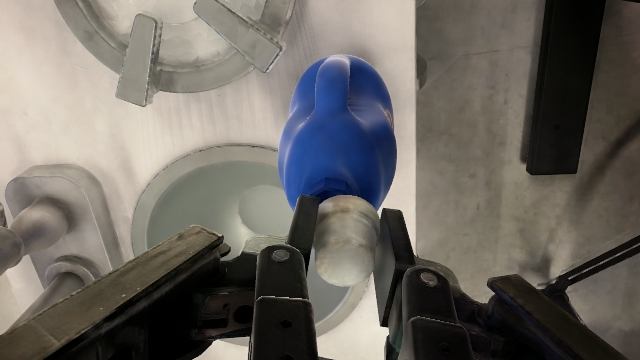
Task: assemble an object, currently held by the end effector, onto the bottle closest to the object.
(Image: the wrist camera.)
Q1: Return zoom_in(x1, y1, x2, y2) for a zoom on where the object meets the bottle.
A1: zoom_in(260, 150, 390, 280)
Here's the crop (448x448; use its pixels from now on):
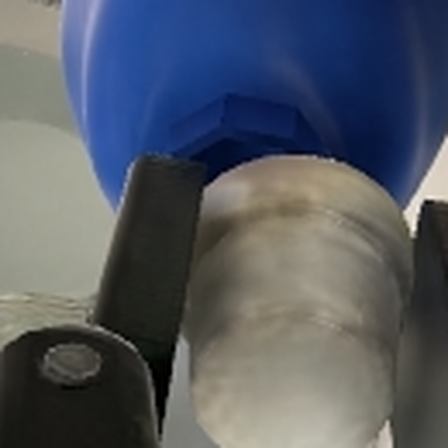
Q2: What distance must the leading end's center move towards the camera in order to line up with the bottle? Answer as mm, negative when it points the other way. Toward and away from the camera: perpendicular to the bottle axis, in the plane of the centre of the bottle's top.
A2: 2.7
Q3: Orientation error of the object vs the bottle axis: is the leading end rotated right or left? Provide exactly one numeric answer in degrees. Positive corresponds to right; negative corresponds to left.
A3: -1
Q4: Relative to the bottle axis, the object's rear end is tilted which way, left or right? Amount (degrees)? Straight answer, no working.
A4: right, 1°
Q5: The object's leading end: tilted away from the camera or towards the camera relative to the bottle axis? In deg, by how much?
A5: towards, 2°
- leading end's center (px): (295, 254)
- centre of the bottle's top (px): (240, 208)
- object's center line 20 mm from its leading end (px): (290, 370)
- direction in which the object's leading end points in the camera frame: [0.07, -0.47, 0.88]
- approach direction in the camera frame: [0.09, -0.44, 0.89]
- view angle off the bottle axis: 30°
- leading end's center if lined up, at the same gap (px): (238, 225)
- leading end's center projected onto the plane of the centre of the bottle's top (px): (296, 237)
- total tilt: 2°
